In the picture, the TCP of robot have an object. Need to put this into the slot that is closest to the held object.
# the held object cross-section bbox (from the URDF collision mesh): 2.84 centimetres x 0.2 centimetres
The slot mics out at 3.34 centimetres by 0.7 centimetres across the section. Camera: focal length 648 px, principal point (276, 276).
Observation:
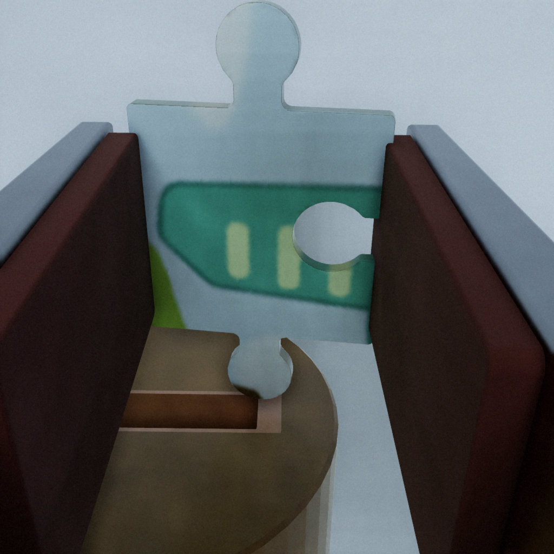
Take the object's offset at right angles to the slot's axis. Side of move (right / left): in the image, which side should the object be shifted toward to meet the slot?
Left
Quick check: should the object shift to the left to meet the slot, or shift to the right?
It should shift to the left.
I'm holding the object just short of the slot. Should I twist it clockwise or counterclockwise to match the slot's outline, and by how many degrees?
Counterclockwise, 7 degrees.
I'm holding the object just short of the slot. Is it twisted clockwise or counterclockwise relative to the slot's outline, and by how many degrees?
Clockwise, 7 degrees.
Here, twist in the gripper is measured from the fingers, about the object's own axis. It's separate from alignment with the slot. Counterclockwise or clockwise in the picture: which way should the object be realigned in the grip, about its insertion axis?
counterclockwise
